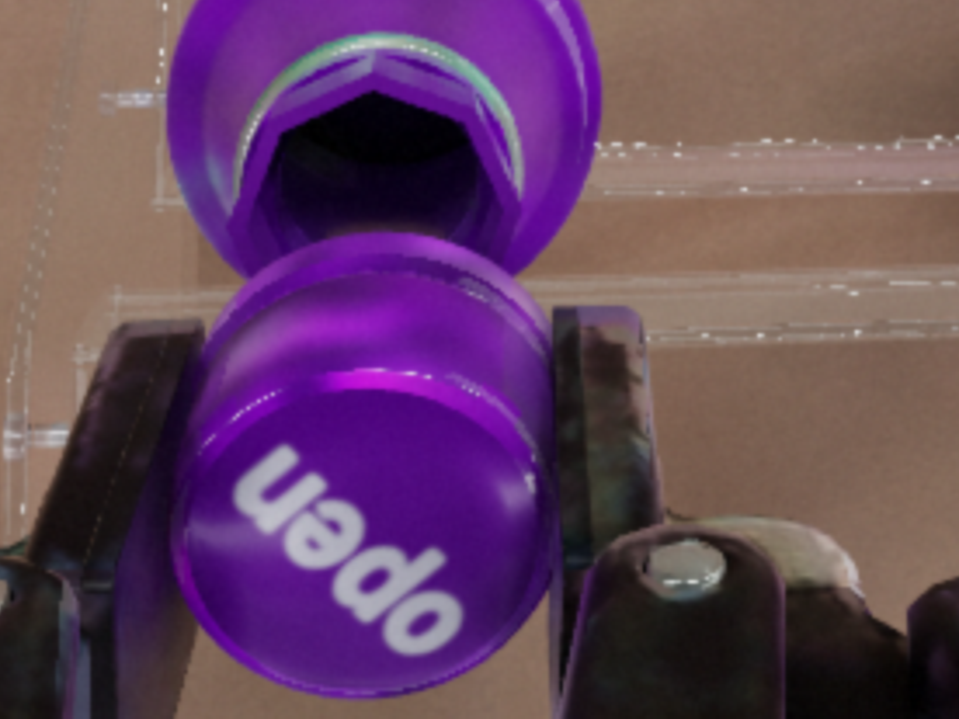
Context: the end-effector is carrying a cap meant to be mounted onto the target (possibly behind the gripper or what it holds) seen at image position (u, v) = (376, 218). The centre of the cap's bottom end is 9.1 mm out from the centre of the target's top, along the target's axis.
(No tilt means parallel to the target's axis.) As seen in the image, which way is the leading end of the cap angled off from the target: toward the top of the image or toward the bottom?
top
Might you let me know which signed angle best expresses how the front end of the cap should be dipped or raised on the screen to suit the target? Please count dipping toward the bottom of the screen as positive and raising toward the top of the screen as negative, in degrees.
+16.6°
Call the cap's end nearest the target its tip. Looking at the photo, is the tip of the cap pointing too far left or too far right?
It's pointing too far right.
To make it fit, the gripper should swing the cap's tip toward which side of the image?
Left
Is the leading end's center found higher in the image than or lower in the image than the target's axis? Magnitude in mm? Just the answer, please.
lower, 12 mm
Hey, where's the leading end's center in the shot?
[382, 400]
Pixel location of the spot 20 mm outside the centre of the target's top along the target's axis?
[371, 275]
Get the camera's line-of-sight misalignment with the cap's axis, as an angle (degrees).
33.1 deg
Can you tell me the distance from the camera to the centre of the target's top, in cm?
17.7 cm
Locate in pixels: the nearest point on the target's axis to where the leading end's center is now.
[374, 243]
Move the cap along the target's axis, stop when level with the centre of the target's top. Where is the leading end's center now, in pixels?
[384, 367]
